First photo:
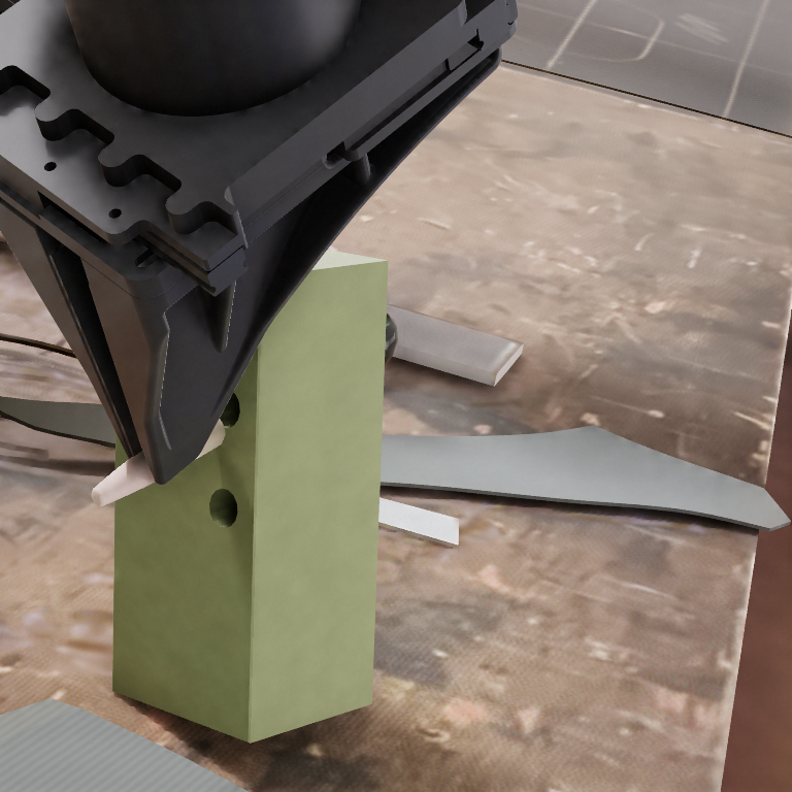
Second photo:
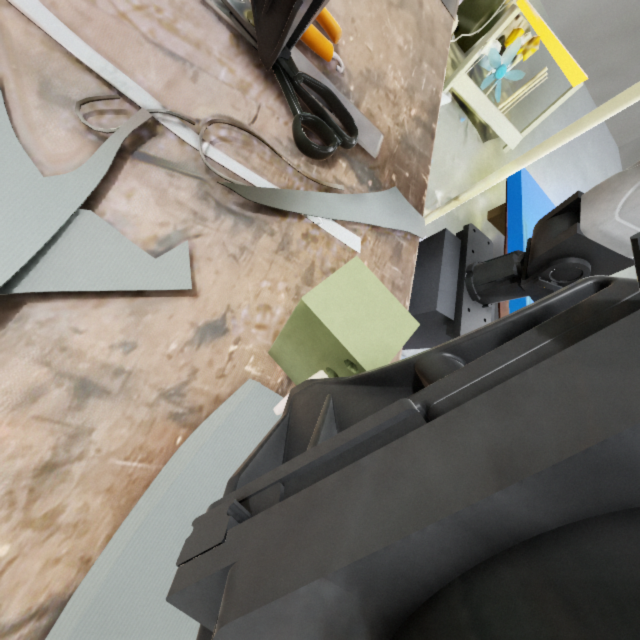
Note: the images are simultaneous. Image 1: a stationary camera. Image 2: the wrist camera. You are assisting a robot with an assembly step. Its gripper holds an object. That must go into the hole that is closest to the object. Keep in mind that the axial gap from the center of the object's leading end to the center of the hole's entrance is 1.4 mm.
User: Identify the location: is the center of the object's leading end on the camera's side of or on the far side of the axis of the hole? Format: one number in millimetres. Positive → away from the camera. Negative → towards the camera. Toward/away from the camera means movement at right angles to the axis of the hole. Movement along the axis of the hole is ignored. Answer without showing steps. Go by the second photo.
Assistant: 4
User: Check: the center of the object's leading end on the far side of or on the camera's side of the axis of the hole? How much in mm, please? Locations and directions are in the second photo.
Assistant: far side, 4 mm
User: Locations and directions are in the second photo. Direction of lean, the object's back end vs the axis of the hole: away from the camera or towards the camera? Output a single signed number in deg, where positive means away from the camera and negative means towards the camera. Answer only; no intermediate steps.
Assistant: 19.9
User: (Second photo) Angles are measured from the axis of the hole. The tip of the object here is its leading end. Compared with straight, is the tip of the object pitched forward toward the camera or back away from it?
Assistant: The tip is pitched forward toward the camera.
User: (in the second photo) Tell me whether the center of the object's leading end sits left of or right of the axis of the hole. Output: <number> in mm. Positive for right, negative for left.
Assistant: -2
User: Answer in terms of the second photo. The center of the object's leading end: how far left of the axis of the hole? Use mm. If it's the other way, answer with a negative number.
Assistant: 2
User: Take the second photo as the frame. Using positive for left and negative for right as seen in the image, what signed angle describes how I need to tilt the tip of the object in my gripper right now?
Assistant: 11.7°
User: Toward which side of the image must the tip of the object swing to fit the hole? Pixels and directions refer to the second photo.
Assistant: Left
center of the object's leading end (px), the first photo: (217,425)
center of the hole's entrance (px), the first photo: (225,408)
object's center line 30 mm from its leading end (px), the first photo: (112,486)
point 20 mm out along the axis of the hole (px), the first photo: (160,420)
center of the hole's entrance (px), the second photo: (332,373)
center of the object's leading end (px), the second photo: (326,374)
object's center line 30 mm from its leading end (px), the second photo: (282,406)
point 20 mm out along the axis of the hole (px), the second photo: (307,400)
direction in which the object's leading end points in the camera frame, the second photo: [0.83, -0.55, 0.11]
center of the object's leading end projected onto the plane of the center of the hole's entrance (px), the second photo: (328,373)
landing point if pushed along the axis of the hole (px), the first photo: (222,424)
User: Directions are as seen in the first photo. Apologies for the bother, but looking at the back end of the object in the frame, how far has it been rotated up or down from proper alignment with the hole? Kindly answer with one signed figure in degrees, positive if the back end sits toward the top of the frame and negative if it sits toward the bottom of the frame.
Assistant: -17.7°
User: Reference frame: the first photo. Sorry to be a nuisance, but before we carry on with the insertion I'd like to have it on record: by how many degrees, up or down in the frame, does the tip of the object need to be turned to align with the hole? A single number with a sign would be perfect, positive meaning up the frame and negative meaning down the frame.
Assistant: -17.7°
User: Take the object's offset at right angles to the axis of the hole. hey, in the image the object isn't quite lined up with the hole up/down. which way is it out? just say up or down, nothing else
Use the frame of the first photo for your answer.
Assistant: down
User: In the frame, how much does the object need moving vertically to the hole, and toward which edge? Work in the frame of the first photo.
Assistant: 4 mm, toward the top edge
